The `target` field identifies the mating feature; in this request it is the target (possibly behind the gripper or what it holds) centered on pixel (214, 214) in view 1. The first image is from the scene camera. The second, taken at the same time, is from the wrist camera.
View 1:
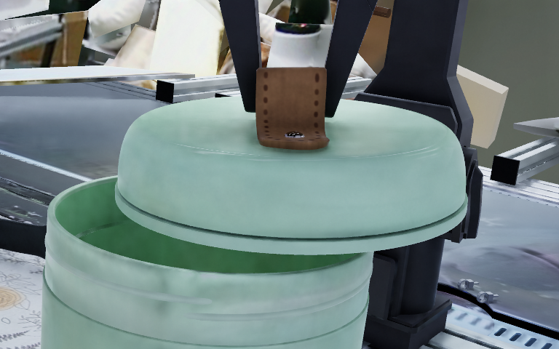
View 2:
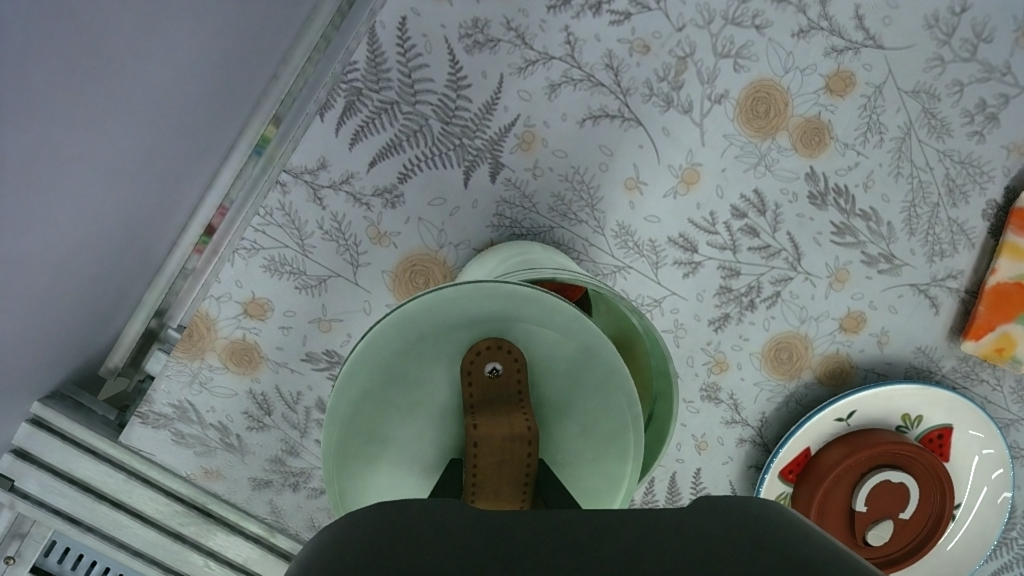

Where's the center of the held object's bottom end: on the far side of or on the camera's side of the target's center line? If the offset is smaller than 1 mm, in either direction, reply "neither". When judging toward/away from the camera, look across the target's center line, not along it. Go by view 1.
Far side
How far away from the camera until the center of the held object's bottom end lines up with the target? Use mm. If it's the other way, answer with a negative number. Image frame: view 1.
-3.6
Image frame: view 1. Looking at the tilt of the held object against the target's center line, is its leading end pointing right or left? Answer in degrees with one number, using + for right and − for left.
4
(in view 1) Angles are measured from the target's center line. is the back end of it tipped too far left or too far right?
left
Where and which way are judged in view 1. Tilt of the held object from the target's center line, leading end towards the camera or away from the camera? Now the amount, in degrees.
1° away
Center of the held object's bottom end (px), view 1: x=290, y=194
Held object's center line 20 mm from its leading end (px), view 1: x=292, y=134
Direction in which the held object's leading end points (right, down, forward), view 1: [-0.03, 0.97, 0.26]
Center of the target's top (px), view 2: x=547, y=409
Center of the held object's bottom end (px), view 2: x=486, y=428
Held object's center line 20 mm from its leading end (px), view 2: x=490, y=456
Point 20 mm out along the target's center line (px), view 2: x=554, y=434
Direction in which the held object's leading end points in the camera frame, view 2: [-0.12, -0.17, 0.98]
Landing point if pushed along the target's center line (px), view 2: x=486, y=417
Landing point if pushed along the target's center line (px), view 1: x=288, y=219
